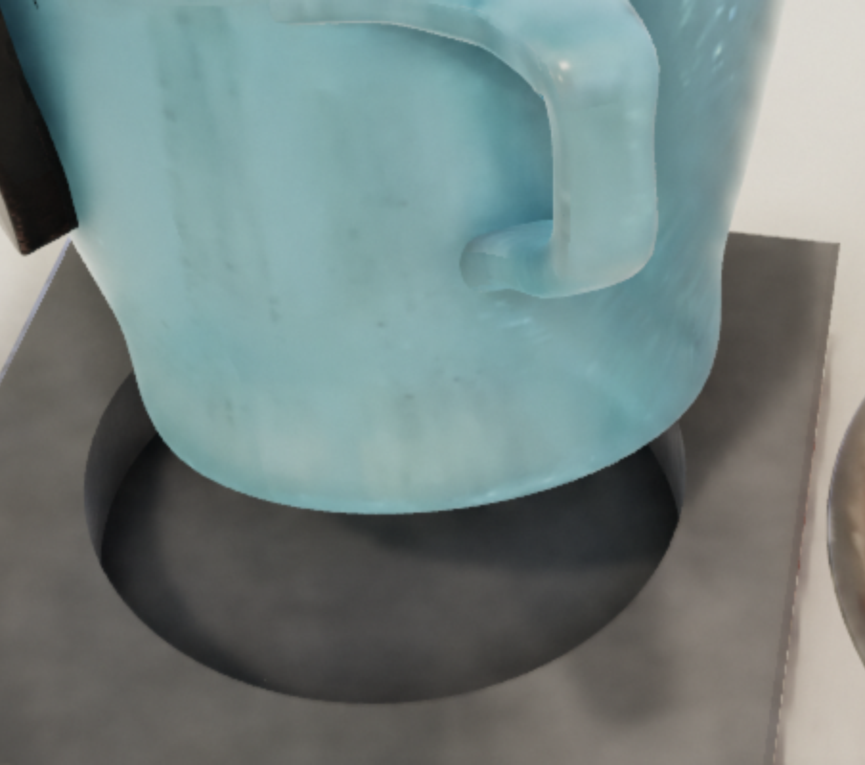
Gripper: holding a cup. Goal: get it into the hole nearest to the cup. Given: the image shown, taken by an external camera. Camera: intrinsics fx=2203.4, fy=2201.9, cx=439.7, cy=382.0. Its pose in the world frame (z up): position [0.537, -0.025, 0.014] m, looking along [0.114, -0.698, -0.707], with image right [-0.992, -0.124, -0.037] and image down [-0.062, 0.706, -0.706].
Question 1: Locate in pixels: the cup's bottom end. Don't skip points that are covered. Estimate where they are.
(433, 378)

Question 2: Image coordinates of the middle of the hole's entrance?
(384, 461)

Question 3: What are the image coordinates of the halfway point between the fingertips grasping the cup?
(53, 163)

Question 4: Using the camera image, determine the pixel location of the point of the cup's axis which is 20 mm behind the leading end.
(414, 227)

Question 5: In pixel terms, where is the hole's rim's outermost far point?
(373, 260)

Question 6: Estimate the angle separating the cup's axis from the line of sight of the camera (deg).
63

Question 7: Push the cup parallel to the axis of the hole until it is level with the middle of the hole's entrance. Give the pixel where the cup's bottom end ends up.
(436, 430)

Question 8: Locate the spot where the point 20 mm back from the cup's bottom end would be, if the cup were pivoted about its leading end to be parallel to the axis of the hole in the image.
(426, 255)

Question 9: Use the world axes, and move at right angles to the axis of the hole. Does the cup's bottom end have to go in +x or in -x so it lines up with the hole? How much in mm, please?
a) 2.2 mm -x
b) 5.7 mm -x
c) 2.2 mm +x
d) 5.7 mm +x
d

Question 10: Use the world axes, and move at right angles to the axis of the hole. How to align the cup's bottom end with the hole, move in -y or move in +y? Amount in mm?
5.6 mm +y

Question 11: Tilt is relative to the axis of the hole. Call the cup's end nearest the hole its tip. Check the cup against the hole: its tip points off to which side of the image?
Right

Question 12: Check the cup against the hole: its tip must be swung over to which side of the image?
Left

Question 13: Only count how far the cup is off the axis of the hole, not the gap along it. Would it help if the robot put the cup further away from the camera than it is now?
No

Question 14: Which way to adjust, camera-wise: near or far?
Near.

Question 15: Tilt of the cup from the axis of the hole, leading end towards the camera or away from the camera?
towards

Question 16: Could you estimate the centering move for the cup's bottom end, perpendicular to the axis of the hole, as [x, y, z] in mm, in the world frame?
[5.7, 5.6, 0.0]

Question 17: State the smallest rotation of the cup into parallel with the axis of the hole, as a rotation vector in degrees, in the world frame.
[-17, -6, 0]

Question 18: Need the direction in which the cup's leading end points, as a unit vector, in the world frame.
[-0.11, 0.28, -0.95]

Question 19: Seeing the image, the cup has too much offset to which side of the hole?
The right

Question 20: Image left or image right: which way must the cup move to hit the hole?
Image left

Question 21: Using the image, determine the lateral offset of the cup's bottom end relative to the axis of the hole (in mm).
8.0
